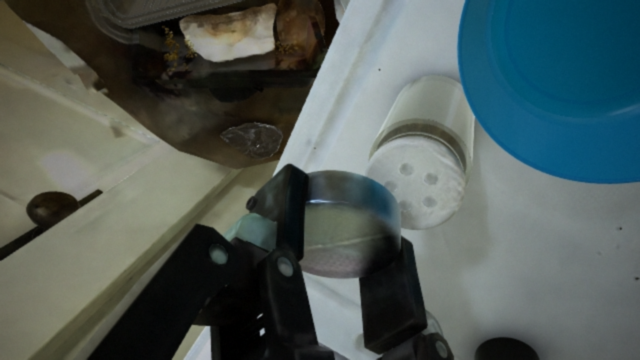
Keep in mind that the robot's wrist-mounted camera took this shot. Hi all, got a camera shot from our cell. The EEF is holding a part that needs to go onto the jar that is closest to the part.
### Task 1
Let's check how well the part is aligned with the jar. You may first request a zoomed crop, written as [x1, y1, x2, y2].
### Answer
[200, 50, 510, 360]
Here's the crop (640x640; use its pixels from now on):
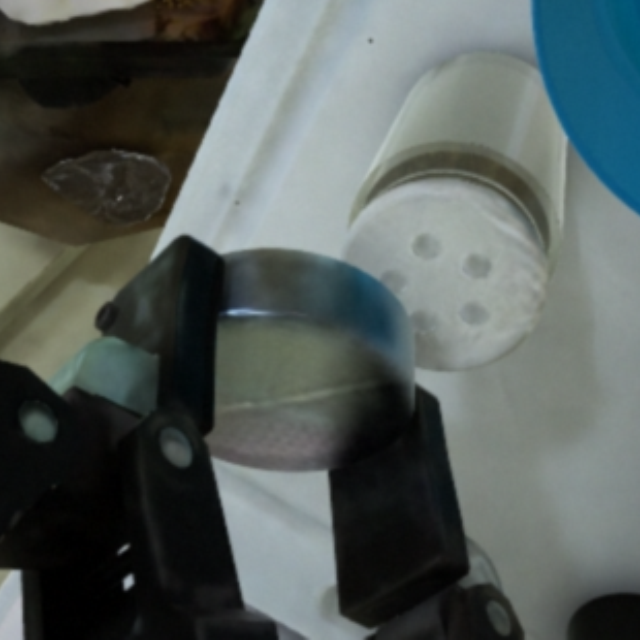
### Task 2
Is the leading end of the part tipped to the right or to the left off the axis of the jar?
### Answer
Left
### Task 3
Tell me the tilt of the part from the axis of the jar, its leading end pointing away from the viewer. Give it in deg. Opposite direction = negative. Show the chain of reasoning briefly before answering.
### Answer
If it were straight, the part would be seen about 34° from end-on
It's seen about 52° from end-on
Its back end leans 52 - 34 = 18° away from the viewer, so its leading end points toward the viewer
So: -18
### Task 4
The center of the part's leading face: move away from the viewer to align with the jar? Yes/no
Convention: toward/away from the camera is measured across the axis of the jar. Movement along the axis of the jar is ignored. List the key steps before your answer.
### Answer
Leading end at (282, 335), jar at (438, 286)
Gap along the axis ≈ 23.5 mm
Pushed straight on, it lands at (315, 273)
Its miss has a component of 34.3 px away from the viewer
Scale that way ≈ 4.63 px/mm
Offset = 34.3 / 4.63 = 7.4 mm
So: No
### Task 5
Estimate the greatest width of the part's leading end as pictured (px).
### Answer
261
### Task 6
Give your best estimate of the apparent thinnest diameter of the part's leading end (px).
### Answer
161
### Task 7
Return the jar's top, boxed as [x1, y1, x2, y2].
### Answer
[337, 189, 546, 374]
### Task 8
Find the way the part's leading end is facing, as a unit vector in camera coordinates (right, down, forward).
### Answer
[0.11, -0.74, 0.66]
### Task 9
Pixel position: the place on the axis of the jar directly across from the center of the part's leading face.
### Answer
(419, 351)
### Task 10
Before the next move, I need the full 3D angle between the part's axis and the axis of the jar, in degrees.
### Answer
23
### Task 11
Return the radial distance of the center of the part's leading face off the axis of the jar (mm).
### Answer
23.4
